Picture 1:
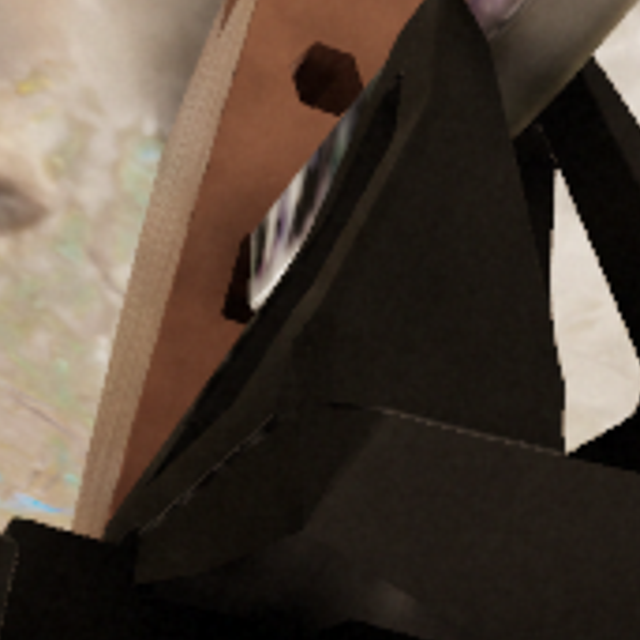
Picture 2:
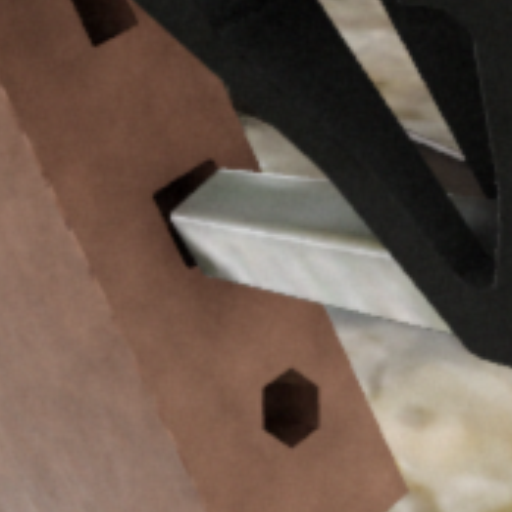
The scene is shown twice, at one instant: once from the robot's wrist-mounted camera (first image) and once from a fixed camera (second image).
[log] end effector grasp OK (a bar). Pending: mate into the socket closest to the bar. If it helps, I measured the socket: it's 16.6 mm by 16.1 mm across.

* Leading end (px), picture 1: (288, 278)
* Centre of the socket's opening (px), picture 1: (274, 287)
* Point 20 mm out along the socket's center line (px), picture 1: (307, 258)
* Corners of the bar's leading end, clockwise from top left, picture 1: (248, 232), (325, 245), (328, 323), (247, 312)
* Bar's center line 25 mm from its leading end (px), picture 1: (342, 216)
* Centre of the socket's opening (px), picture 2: (200, 213)
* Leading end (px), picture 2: (209, 221)
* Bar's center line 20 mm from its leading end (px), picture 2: (286, 235)
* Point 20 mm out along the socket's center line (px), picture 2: (270, 206)
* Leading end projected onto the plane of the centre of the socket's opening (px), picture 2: (198, 222)
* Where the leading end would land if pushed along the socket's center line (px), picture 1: (282, 282)

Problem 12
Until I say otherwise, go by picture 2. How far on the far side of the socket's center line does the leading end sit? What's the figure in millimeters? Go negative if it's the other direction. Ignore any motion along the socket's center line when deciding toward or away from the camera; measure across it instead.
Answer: -0.6

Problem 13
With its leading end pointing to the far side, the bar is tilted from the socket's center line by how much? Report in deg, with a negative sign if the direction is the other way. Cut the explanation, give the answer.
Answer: -2

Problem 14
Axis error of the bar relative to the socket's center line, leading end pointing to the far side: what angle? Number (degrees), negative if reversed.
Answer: -2

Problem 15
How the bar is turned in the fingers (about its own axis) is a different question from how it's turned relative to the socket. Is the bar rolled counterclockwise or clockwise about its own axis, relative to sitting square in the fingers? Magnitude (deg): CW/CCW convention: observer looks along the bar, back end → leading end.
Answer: Counterclockwise, 10 degrees

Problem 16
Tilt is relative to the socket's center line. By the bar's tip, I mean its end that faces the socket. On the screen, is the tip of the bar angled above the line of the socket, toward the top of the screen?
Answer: Yes

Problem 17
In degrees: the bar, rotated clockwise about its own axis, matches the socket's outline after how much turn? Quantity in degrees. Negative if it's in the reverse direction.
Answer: 11

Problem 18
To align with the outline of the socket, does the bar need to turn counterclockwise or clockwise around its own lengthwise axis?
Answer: Clockwise

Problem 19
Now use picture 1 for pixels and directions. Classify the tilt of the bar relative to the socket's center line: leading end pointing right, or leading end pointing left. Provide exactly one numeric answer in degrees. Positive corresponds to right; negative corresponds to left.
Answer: -4

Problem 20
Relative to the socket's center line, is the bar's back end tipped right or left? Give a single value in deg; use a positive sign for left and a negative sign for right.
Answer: -4
